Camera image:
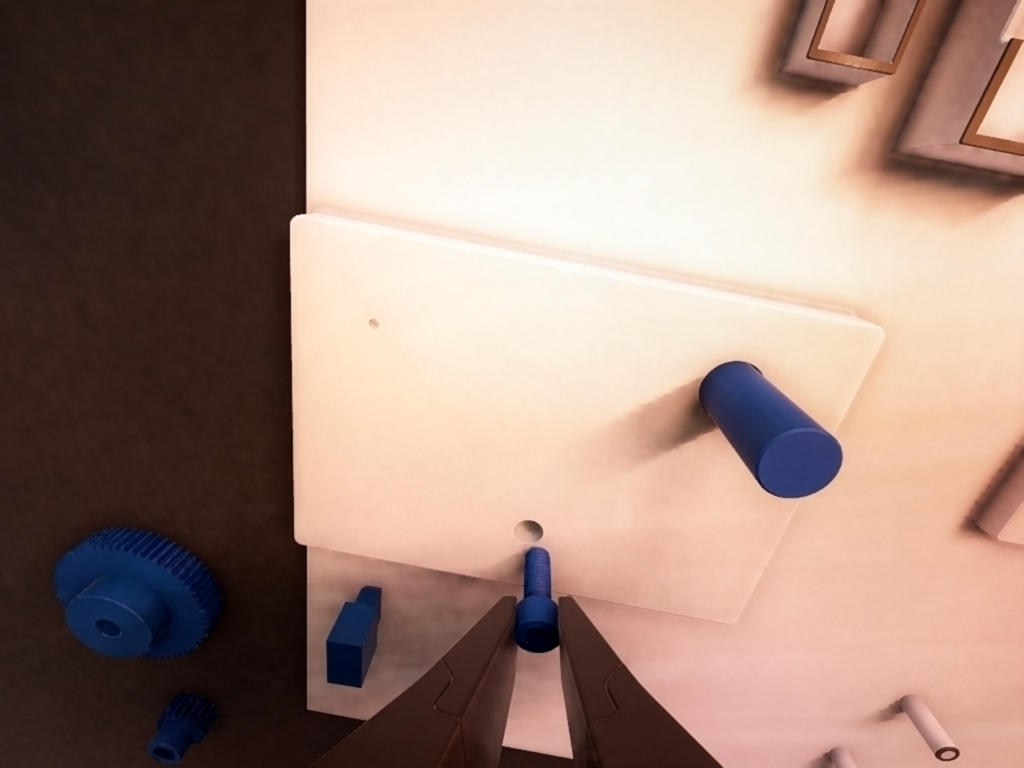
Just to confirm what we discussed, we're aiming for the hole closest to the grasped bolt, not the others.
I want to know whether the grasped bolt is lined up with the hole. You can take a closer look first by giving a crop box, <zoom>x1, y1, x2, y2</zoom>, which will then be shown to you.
<zoom>440, 480, 590, 630</zoom>
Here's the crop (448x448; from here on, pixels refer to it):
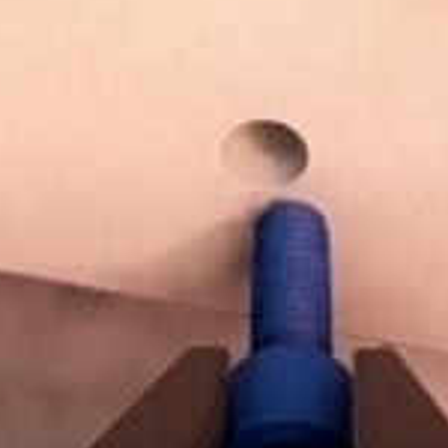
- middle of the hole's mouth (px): (264, 156)
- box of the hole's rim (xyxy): [222, 122, 306, 189]
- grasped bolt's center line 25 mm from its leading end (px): (291, 437)
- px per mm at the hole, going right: 9.5
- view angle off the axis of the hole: 41°
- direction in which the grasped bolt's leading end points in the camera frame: [0.05, -0.40, 0.91]
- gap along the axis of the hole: 1.3 mm
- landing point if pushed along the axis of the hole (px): (291, 221)
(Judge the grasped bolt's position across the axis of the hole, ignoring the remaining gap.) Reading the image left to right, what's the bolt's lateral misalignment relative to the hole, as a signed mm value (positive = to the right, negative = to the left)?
+3.2 mm
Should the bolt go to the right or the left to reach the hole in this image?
The left
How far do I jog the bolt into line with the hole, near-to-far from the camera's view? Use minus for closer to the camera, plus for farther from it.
-8.5 mm
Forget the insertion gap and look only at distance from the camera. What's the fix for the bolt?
Move it toward the camera.
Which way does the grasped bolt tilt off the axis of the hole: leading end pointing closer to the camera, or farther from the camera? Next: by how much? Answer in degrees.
closer, 1°
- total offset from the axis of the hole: 9.1 mm
